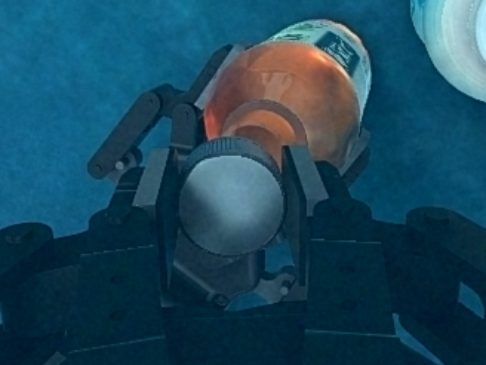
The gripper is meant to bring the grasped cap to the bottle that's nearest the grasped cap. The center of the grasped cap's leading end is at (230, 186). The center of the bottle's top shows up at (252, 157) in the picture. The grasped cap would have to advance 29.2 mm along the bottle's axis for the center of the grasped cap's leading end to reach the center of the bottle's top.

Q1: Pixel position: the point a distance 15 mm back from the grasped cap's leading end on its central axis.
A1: (231, 203)
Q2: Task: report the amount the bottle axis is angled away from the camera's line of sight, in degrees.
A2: 21°
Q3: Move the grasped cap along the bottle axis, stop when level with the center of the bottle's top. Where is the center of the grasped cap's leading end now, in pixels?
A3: (252, 157)
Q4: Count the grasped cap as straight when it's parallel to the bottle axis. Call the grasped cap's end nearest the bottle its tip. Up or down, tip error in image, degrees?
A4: Down 3°
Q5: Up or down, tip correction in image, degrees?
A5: Up 3°
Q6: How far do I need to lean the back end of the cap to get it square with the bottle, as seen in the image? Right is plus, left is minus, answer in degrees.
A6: -15°
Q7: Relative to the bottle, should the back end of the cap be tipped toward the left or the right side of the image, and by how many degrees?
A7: Toward the left side, 15 degrees
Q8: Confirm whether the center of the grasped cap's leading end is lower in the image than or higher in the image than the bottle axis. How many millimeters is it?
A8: higher, 0.1 mm
